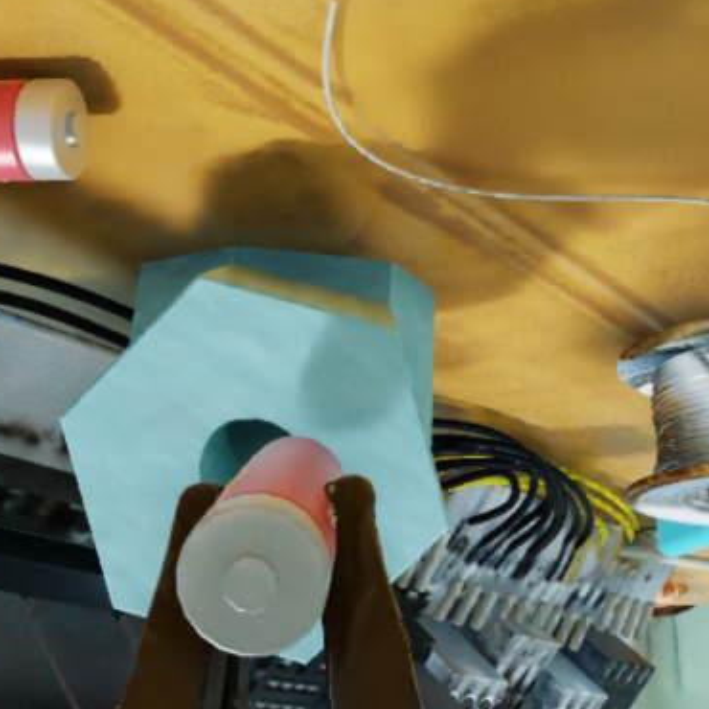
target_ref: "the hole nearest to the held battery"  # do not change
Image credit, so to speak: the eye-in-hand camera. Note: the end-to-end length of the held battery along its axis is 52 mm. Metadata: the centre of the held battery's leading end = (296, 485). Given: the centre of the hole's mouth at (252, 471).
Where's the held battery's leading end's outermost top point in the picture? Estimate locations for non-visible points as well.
(296, 434)
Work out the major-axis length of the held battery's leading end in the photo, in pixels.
102 px
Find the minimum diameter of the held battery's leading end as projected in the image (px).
99 px
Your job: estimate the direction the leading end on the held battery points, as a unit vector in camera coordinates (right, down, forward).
[0.10, 0.02, 0.99]
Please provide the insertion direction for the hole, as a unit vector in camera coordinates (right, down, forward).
[0.08, -0.06, 1.00]
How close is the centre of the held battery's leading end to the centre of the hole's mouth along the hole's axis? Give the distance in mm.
5.5 mm
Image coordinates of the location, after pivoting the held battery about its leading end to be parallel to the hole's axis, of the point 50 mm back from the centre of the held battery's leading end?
(262, 624)
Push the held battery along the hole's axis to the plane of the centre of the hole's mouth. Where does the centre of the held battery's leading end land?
(298, 475)
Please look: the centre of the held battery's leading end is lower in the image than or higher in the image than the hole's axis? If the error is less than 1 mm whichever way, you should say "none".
none
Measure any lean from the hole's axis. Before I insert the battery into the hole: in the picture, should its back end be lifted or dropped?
Dropped
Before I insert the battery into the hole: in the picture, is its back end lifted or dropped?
Lifted
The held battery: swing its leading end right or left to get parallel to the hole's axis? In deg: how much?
left, 1°
